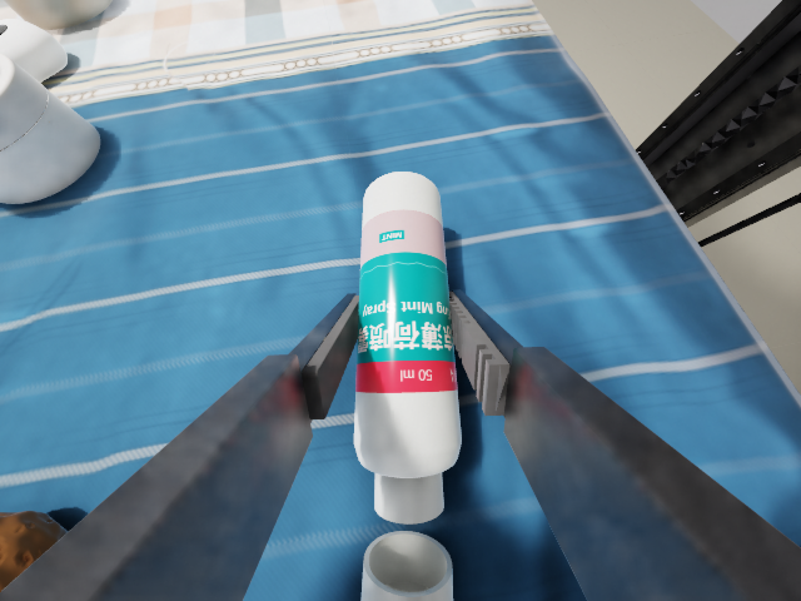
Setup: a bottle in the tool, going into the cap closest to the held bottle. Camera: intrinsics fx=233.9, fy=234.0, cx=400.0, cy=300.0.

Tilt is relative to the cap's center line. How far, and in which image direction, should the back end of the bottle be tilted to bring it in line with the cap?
3° to the right
